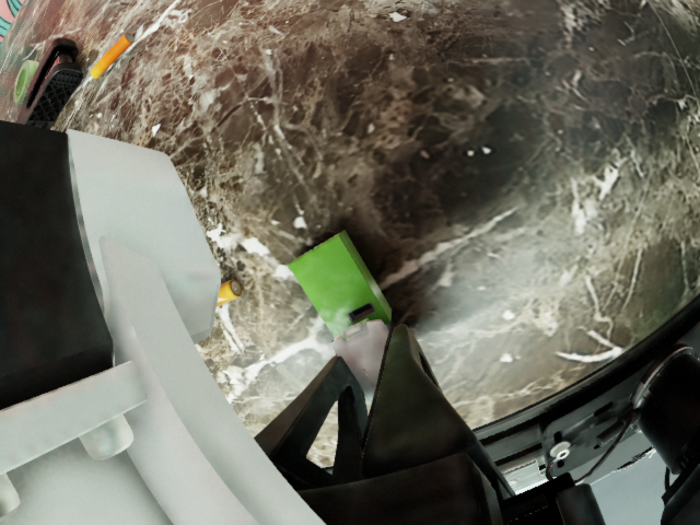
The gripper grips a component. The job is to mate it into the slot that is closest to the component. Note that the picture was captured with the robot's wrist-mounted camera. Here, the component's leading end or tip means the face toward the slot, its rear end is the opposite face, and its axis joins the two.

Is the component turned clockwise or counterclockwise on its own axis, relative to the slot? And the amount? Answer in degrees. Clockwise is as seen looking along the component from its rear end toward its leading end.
0 degrees
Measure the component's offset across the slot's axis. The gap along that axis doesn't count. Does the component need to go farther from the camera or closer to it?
Closer to the camera, by 3.0 mm.
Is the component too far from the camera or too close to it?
Too far from the camera, by 3.0 mm.
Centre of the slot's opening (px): (361, 312)
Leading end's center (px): (358, 324)
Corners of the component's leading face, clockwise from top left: (346, 327), (367, 317), (369, 320), (349, 330)
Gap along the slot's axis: 5.9 mm
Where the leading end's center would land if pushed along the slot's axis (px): (359, 318)
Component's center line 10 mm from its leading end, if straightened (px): (354, 334)
